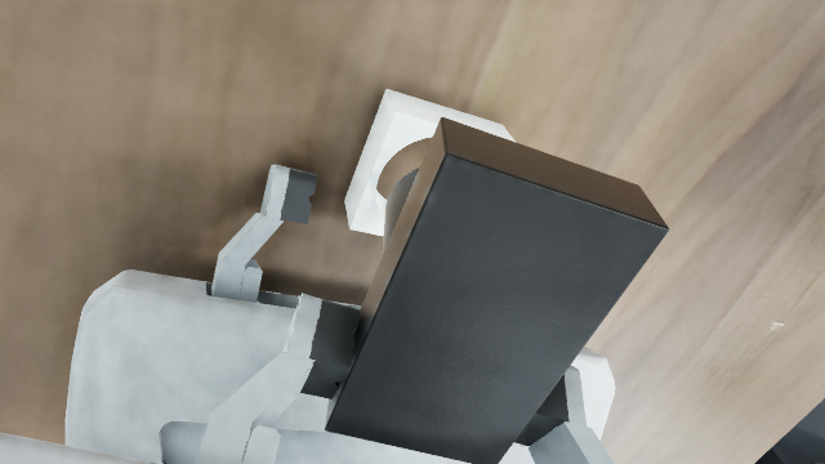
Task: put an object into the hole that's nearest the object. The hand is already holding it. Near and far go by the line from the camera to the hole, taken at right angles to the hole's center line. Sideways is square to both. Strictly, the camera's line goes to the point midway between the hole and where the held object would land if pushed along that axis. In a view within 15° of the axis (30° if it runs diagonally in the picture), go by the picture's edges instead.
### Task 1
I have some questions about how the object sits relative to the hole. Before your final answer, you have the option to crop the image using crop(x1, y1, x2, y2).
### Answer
crop(260, 0, 680, 420)
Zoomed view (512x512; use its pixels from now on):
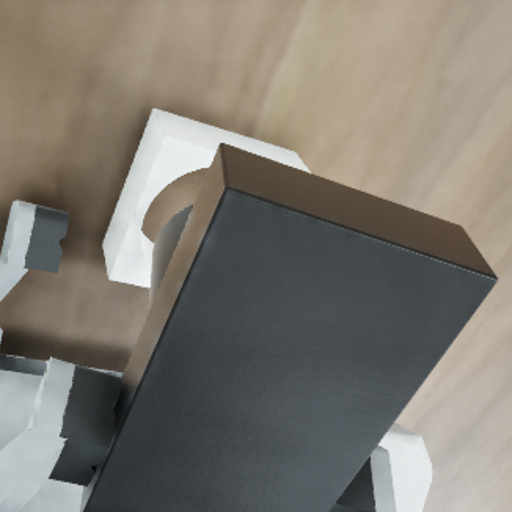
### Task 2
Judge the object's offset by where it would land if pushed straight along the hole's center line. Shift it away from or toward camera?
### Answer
Away
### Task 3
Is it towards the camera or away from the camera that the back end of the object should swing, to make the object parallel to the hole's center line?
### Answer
away
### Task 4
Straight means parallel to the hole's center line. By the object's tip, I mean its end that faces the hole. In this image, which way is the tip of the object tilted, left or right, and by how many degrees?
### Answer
Right, 9 degrees
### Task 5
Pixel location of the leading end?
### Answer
[221, 259]
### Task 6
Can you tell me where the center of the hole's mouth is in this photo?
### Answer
[211, 230]
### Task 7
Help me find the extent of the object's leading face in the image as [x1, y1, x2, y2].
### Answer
[152, 197, 290, 315]
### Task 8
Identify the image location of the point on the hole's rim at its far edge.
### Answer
[232, 282]
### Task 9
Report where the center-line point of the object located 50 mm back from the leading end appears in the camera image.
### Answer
[233, 389]
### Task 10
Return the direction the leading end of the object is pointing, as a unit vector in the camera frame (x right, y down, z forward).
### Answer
[-0.01, -0.55, 0.83]
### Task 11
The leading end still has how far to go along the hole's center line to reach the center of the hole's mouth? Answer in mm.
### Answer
22.1 mm
